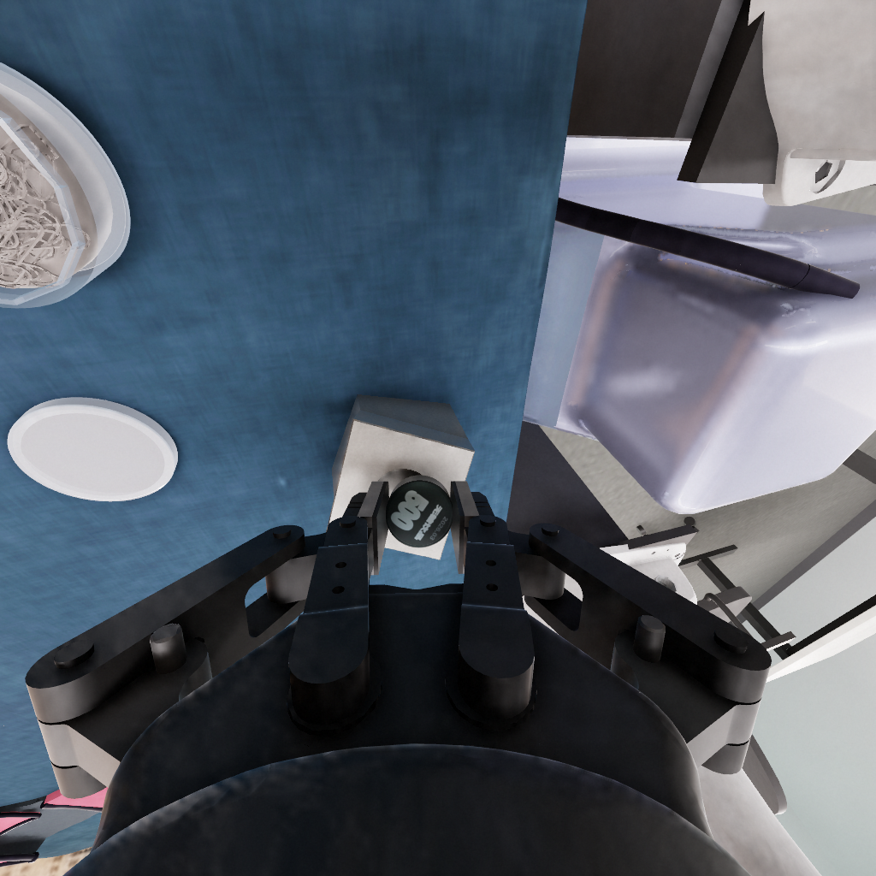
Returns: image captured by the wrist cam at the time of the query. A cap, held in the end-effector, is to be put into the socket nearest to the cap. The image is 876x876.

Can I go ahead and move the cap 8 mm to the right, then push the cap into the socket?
Not yet. That move goes the wrong way. Swing the cap's back end 11 degrees further from the camera, pivoting on its leading end. Move the cap 8 mm to the left. Then push it straight in.
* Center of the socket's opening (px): [403, 498]
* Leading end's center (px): [419, 505]
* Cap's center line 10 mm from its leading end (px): [419, 511]
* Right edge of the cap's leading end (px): [450, 506]
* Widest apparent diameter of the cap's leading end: 62 px
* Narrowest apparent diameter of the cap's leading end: 61 px
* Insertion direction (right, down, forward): [-0.06, -0.24, 0.97]
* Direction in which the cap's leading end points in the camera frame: [-0.04, -0.05, 1.00]
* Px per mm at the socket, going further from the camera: 2.0
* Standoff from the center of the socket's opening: 9 mm
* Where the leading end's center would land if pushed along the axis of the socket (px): [419, 497]
